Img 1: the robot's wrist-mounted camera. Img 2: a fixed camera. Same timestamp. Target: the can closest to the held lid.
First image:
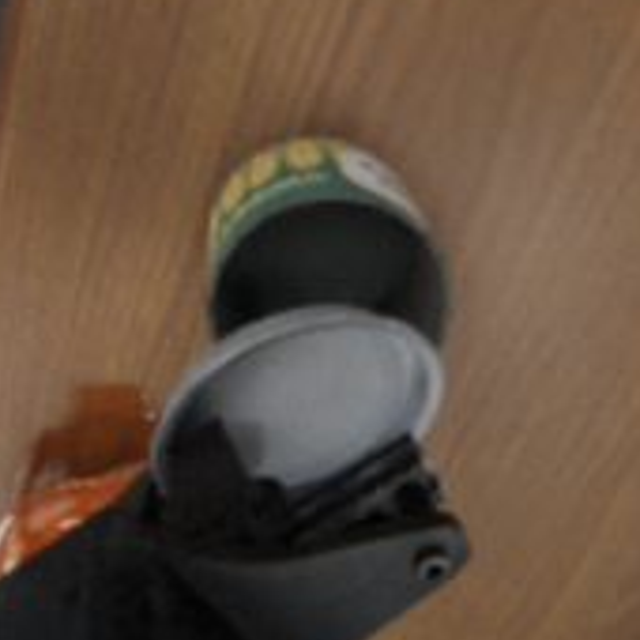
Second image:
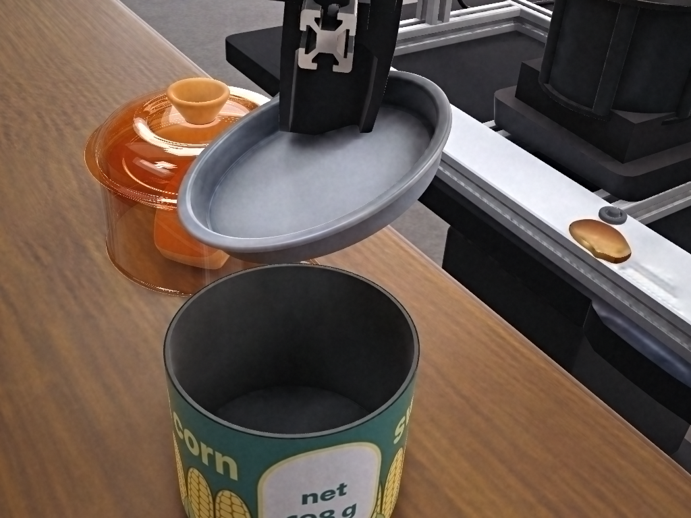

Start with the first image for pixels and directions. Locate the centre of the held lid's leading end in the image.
(290, 405)
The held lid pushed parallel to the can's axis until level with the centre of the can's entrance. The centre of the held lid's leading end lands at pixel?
(280, 321)
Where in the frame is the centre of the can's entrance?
(331, 309)
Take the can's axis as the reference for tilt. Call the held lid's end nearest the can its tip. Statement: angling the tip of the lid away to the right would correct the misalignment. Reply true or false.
true
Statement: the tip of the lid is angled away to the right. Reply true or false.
false
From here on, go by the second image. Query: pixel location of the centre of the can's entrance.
(293, 339)
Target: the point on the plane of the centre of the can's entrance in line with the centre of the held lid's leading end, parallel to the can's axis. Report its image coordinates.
(316, 309)
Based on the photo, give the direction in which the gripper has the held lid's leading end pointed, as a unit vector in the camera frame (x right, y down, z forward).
[0.33, 0.72, 0.60]
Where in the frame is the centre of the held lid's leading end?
(321, 178)
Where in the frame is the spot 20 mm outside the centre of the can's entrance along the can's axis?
(294, 278)
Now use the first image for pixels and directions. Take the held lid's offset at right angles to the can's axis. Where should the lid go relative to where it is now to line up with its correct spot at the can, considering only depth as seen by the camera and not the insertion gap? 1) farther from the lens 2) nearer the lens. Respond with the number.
2
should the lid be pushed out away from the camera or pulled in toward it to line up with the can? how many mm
pulled in toward the camera, 0.7 mm
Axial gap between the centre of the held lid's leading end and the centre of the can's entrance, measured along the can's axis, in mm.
40.8 mm
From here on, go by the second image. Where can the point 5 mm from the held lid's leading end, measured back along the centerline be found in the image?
(314, 161)
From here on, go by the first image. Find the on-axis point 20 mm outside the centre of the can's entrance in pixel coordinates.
(339, 346)
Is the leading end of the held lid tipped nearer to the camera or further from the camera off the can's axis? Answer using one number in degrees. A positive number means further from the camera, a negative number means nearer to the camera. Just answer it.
-19
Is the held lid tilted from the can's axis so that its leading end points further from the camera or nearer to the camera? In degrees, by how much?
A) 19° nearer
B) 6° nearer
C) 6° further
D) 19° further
A
